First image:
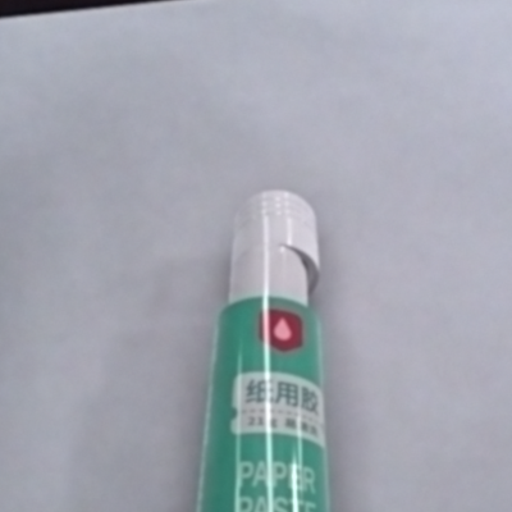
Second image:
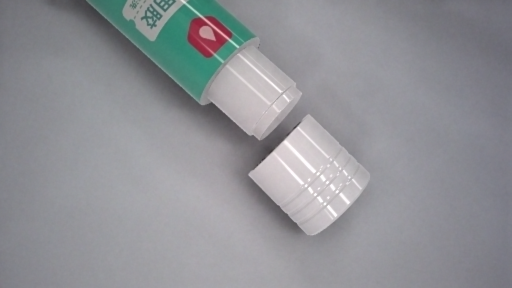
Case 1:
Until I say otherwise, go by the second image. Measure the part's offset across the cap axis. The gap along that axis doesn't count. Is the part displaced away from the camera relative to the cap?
No

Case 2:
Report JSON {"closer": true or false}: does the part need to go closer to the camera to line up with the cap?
{"closer": false}

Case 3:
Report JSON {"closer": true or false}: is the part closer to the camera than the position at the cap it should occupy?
{"closer": true}

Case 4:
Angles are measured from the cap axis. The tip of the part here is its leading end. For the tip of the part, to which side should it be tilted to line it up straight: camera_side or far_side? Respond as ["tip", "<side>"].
["tip", "far_side"]

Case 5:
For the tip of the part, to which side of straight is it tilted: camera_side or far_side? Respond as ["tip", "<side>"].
["tip", "camera_side"]

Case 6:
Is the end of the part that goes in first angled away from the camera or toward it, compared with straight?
toward

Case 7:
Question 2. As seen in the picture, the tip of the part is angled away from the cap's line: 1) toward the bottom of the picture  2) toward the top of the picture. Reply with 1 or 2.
2

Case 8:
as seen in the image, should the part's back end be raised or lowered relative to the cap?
it should be raised.

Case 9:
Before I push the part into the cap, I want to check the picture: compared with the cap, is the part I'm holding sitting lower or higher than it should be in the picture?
higher

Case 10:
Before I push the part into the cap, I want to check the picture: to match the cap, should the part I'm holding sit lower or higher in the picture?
lower

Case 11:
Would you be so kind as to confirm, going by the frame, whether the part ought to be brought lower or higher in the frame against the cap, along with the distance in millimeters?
Lower, 6.1 mm
